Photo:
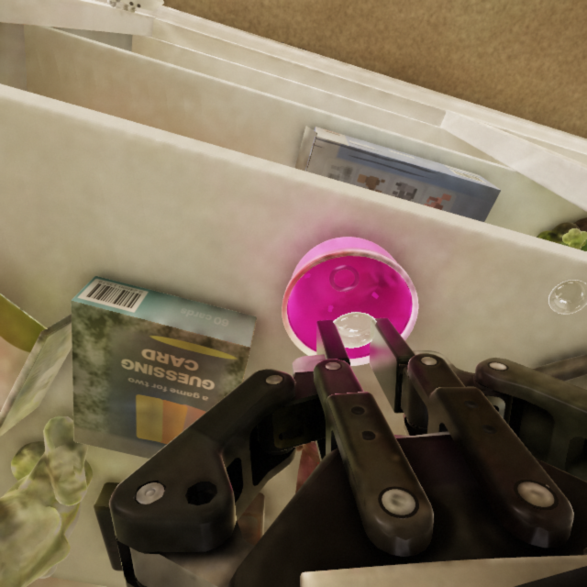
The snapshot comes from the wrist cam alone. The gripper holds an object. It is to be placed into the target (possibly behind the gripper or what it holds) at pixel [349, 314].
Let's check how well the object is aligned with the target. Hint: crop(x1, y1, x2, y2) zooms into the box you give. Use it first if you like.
crop(210, 200, 460, 450)
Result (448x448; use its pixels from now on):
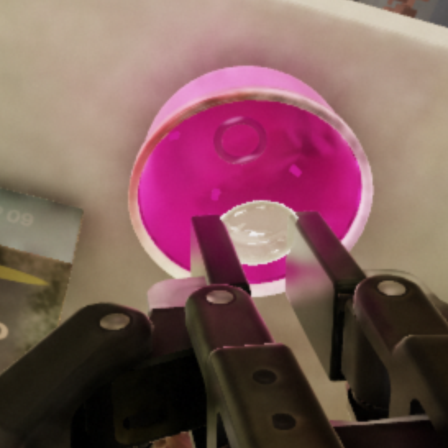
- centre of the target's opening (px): (249, 204)
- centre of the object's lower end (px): (255, 222)
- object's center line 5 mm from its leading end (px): (258, 239)
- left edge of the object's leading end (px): (214, 229)
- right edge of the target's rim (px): (365, 187)
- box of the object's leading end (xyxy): [214, 196, 295, 246]
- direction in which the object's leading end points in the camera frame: [-0.06, -0.74, 0.67]
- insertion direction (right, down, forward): [0.04, -0.50, 0.86]
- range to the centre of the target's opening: 18.1 cm
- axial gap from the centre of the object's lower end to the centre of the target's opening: 8.1 mm
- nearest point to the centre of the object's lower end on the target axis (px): (252, 223)
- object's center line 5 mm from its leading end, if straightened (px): (257, 235)
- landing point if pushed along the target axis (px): (252, 203)

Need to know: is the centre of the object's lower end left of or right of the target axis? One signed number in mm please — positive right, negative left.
0.6

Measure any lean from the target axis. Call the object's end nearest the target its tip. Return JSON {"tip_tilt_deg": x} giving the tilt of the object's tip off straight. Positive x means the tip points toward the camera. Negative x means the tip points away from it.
{"tip_tilt_deg": 18}

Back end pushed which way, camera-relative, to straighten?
Toward the camera.
